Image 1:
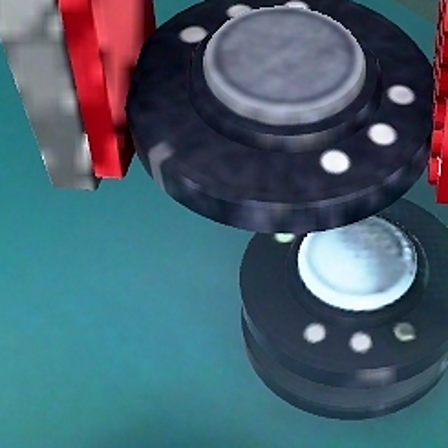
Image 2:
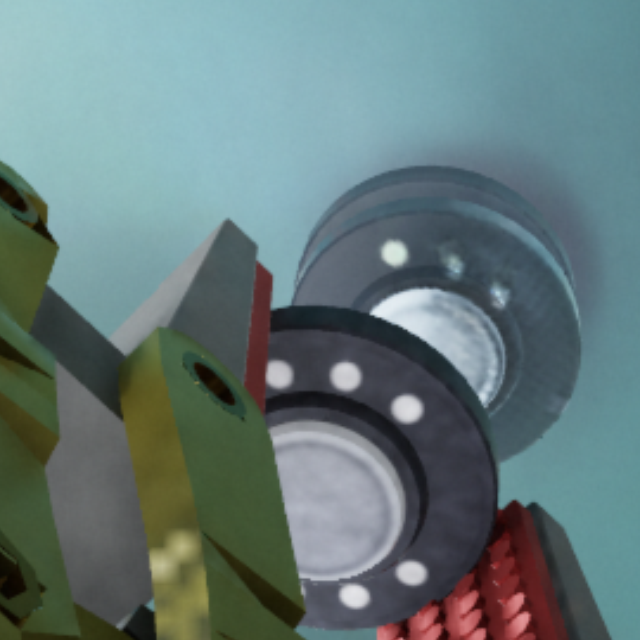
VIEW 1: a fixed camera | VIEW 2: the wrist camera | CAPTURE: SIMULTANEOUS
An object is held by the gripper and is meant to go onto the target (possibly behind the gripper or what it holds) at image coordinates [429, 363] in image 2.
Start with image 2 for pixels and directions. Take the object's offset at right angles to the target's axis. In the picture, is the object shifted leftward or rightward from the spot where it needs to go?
It's shifted leftward.
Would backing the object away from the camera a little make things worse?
No
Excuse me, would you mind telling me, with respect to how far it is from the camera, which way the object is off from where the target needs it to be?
Too near the camera
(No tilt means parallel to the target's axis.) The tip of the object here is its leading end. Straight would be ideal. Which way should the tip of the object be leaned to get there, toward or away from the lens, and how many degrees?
Away from the lens, 2°
